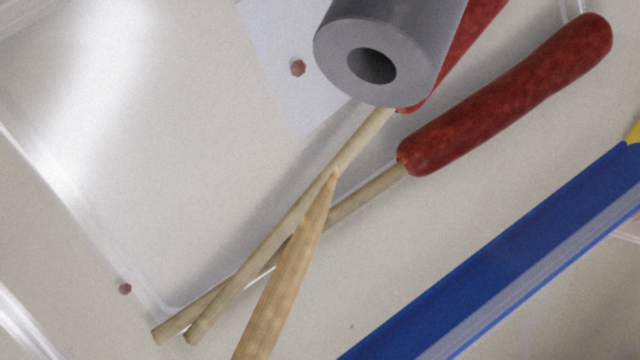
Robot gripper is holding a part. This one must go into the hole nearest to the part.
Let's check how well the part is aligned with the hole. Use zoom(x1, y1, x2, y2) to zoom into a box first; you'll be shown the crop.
zoom(180, 0, 540, 360)
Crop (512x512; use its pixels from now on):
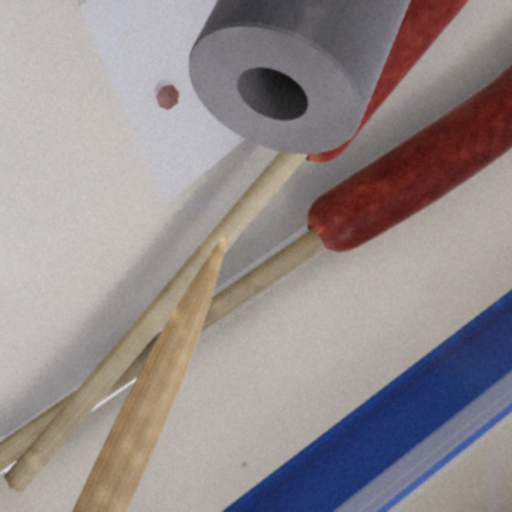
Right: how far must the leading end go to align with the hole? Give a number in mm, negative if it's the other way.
-2.2
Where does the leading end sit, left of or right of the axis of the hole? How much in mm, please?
2.2 mm right
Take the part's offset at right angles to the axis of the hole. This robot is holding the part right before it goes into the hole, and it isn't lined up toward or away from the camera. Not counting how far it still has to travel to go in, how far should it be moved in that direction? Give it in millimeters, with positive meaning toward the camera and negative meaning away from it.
-4.6 mm
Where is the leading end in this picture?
[227, 233]
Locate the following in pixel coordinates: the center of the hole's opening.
[272, 94]
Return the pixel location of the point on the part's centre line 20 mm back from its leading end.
[159, 380]
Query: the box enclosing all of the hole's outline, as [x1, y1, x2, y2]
[236, 67, 308, 120]
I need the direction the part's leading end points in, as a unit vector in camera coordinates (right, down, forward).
[0.38, -0.80, 0.46]
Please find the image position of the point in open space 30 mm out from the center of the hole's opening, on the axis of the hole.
[185, 278]
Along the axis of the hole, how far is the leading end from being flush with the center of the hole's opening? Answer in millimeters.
24.7 mm
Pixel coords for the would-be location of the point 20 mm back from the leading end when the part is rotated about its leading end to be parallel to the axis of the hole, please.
[159, 380]
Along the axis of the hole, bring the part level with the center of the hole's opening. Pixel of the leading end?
[296, 81]
